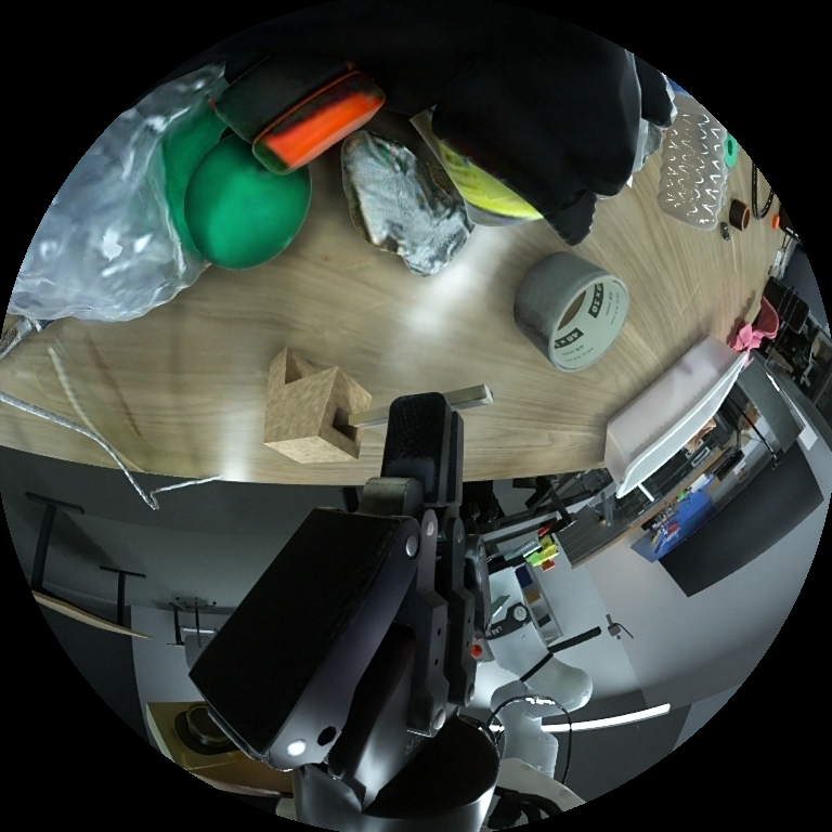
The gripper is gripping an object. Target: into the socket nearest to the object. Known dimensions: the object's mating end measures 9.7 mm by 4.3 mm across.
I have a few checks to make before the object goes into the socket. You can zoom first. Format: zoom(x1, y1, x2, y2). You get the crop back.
zoom(300, 370, 410, 480)
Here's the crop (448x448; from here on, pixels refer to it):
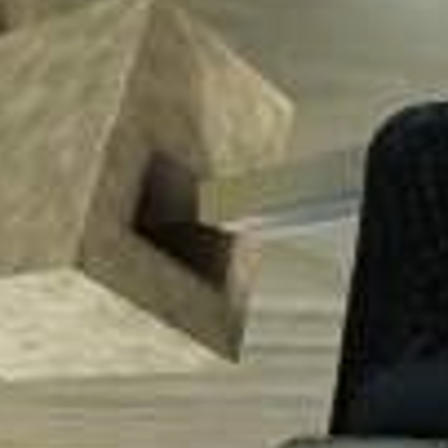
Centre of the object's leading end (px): [227, 212]
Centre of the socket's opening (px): [188, 220]
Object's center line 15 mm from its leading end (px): [347, 186]
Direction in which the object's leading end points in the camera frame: [-0.88, 0.18, 0.43]
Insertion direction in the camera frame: [-0.87, 0.13, 0.48]
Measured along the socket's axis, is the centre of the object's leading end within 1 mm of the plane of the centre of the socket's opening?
No
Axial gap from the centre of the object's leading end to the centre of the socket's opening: 5.7 mm
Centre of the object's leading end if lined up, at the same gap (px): [228, 213]
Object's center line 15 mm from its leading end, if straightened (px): [344, 193]
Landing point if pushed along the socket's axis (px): [187, 219]
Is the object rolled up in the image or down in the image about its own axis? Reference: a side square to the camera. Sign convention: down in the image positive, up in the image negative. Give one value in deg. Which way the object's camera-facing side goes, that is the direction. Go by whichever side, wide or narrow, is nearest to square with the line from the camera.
-19
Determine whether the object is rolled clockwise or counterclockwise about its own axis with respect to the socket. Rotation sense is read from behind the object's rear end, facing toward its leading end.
Counterclockwise
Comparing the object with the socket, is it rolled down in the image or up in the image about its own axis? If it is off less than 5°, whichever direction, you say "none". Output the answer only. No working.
Down
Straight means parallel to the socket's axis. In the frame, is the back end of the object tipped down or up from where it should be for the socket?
up
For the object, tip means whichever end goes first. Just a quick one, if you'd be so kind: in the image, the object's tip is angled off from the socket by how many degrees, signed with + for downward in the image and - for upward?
+2°
